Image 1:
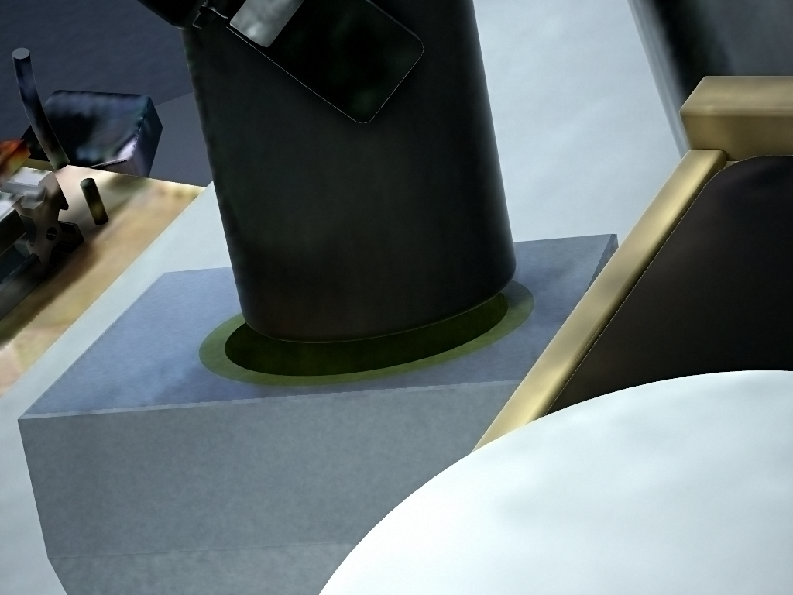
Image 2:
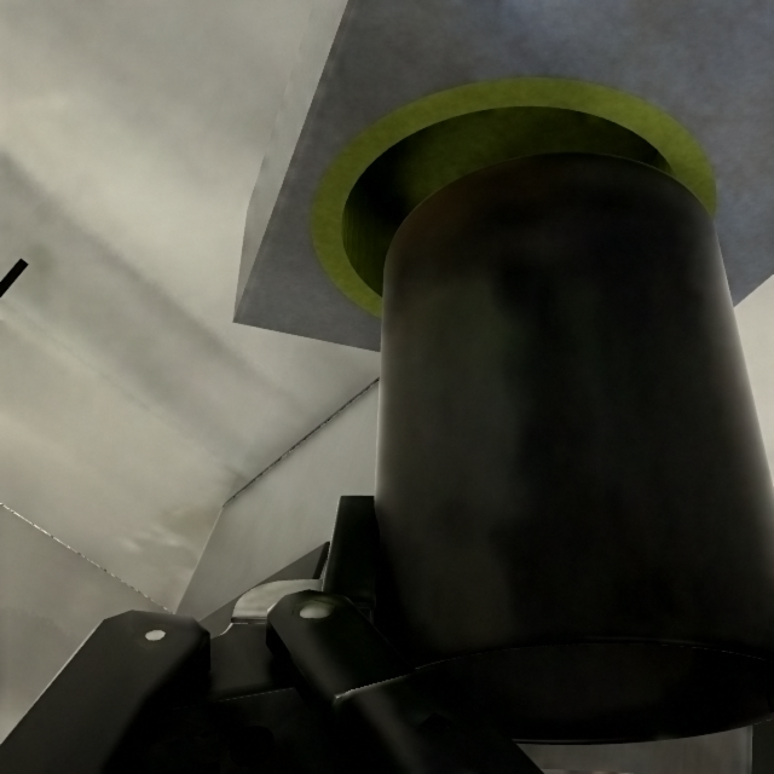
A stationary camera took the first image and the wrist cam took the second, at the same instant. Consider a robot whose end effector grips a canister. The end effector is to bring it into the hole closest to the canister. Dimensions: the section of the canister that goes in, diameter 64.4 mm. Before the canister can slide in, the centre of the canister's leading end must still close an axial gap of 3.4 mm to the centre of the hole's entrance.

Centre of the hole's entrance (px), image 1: [366, 324]
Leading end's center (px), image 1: [381, 297]
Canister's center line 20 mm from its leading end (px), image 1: [364, 214]
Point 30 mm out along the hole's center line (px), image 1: [344, 198]
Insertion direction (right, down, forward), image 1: [0.16, 0.94, 0.30]
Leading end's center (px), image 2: [545, 265]
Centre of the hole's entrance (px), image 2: [508, 235]
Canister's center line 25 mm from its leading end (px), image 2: [555, 372]
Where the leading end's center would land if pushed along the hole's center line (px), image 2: [544, 251]
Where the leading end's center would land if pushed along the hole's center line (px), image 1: [383, 311]

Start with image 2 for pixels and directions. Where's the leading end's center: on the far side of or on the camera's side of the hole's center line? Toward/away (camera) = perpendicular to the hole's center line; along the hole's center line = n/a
Far side

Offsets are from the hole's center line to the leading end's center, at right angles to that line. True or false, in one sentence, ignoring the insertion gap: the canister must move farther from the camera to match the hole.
False, it must not move farther from the camera.

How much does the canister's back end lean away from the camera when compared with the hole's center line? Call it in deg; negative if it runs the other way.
-1
